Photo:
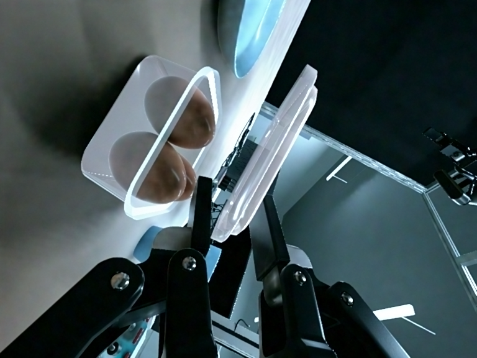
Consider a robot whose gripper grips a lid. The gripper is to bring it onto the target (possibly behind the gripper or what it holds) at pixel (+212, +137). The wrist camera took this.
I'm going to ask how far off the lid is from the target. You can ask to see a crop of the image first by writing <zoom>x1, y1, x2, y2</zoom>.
<zoom>140, 0, 430, 290</zoom>
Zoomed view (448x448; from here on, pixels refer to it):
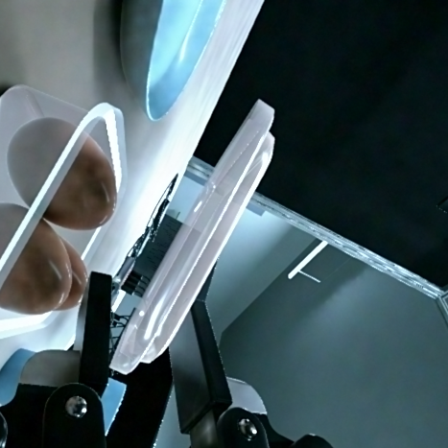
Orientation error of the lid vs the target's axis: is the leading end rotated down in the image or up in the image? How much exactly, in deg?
1.4 deg up
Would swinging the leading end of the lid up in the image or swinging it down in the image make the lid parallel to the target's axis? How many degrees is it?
1.4 deg down
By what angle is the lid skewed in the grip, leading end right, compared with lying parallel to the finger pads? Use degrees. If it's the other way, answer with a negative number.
-68.3
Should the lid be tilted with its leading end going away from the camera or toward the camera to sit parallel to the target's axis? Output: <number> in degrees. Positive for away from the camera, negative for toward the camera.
+0.7
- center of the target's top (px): (112, 212)
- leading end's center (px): (173, 245)
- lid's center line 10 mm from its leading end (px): (193, 256)
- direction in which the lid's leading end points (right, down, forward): [-0.87, -0.48, -0.02]
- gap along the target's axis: 31 mm
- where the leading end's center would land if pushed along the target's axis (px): (110, 212)
